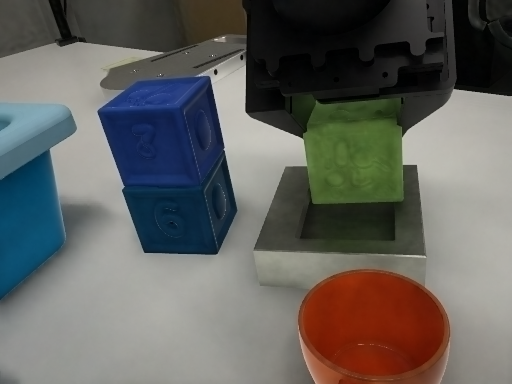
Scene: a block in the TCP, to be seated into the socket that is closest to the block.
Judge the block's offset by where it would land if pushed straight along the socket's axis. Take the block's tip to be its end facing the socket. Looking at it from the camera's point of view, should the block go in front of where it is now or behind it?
front

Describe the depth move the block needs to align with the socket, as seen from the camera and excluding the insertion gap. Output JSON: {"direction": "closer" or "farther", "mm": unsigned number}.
{"direction": "closer", "mm": 28.7}
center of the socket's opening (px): (347, 211)
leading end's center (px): (358, 180)
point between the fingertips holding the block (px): (354, 136)
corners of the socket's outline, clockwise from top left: (308, 187), (394, 187), (395, 241), (294, 238)
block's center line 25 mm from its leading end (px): (356, 146)
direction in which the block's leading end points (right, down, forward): [0.18, 0.85, 0.50]
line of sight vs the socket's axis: 56°
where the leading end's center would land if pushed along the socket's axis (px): (358, 186)
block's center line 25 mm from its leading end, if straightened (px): (357, 146)
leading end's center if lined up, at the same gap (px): (346, 205)
